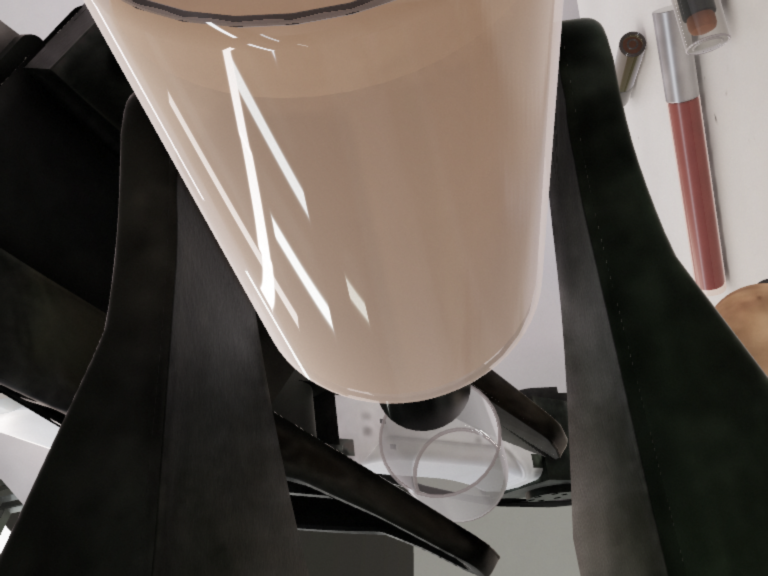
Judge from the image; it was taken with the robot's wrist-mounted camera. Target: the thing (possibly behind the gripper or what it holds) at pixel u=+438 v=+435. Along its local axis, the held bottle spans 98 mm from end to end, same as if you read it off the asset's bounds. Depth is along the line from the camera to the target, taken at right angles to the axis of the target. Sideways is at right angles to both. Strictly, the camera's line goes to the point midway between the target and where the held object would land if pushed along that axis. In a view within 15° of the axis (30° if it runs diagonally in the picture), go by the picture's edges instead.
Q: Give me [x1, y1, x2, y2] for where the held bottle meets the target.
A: [150, 126, 600, 576]
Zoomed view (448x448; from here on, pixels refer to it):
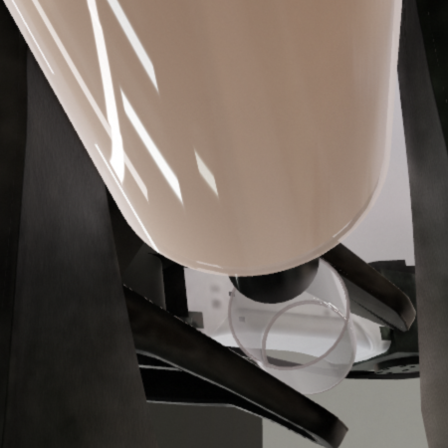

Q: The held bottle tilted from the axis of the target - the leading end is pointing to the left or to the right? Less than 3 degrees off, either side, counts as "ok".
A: Left

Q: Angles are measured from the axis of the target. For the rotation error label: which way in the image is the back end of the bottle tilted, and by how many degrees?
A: Right, 5.8°

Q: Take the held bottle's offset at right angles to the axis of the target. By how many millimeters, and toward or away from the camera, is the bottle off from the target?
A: 4.4 mm away from the camera.

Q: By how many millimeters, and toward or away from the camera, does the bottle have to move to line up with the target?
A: 4.4 mm toward the camera.
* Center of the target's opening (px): [287, 307]
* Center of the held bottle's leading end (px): [272, 262]
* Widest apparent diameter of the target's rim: 118 px
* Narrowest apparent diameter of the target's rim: 110 px
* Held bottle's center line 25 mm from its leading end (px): [258, 195]
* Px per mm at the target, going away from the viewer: 5.2
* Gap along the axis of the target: 11.2 mm
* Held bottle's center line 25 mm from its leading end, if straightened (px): [241, 201]
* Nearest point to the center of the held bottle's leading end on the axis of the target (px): [276, 287]
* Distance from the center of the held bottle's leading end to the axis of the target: 4.7 mm
